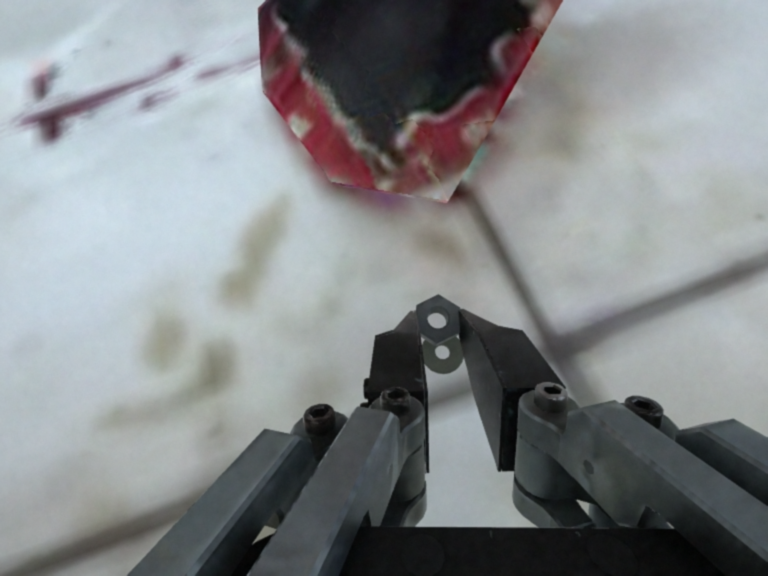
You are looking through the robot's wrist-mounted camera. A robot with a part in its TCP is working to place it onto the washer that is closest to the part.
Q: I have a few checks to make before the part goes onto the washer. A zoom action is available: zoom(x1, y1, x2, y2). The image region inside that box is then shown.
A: zoom(360, 270, 500, 410)
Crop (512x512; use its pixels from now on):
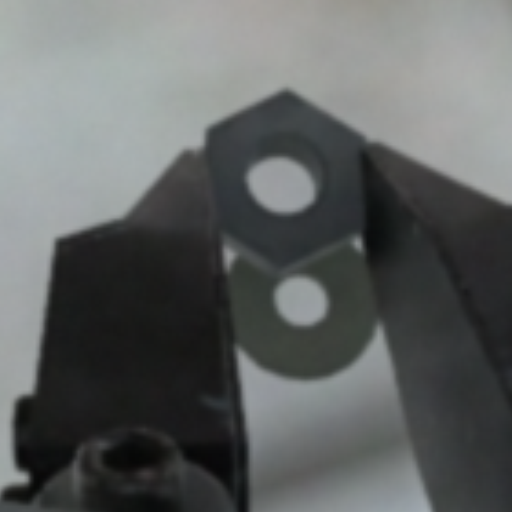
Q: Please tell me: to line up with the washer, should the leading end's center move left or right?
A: right
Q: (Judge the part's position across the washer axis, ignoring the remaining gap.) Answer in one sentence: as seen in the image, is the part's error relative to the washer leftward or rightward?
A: Its error is leftward.
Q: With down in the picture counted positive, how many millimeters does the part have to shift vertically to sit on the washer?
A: 8.8 mm
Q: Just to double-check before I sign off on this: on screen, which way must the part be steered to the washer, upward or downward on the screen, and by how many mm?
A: Downward, 8.8 mm
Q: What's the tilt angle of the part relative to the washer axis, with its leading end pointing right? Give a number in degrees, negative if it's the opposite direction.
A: 0
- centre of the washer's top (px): (302, 298)
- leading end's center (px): (278, 193)
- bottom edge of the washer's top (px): (307, 378)
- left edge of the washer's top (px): (222, 299)
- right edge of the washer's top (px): (382, 297)
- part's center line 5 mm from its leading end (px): (282, 182)
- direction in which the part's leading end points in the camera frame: [0.06, 0.30, 0.95]
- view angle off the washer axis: 13 degrees
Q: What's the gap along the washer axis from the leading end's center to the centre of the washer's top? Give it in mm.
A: Hard to tell when looking along the axis: probably 2 to 17 mm. A look from the side would settle it.
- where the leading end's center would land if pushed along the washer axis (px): (272, 214)
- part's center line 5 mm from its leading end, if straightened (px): (282, 178)
